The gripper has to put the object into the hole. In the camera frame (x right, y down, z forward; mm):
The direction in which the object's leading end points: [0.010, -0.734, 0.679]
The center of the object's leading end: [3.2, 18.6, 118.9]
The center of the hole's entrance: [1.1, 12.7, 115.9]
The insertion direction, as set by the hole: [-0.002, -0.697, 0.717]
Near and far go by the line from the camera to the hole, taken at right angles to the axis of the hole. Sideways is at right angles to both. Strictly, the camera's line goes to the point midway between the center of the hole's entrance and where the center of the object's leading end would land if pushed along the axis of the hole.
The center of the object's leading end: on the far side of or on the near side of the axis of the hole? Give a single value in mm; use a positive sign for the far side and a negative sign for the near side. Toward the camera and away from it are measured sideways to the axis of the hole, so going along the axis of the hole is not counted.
6
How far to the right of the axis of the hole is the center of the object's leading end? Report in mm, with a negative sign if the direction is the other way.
2
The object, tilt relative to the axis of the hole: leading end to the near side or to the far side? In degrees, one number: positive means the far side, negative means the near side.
-3
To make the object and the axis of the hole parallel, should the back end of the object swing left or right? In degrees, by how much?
right, 1 degree
